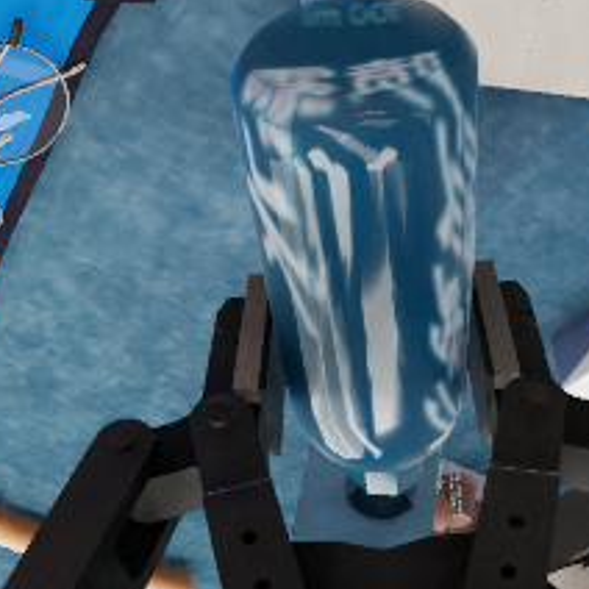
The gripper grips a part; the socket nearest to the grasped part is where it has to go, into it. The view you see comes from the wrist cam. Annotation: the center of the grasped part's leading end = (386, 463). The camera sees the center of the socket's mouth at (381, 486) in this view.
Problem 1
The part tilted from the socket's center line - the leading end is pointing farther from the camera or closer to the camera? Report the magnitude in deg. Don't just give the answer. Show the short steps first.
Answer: If it were straight, the part would be seen about 32° from end-on
It's seen about 31° from end-on
Its rear end leans 32 - 31 = 1° closer to the camera, so its leading end points farther from the camera
=> Farther, 1 degree
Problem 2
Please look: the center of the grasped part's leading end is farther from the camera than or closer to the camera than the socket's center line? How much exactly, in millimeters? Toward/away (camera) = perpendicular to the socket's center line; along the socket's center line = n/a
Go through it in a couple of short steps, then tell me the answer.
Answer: Leading end at (386, 463), socket at (381, 486)
Gap along the axis ≈ 19.0 mm
Pushed straight in, it lands at (381, 496)
Its miss has a component of 9.8 px closer to the camera
Scale that way ≈ 2.86 px/mm
Offset = 9.8 / 2.86 = 3.4 mm
=> Closer, 3.4 mm
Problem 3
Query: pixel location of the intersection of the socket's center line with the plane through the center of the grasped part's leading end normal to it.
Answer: (386, 453)
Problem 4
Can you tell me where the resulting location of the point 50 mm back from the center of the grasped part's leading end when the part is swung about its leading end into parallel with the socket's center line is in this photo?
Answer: (401, 349)
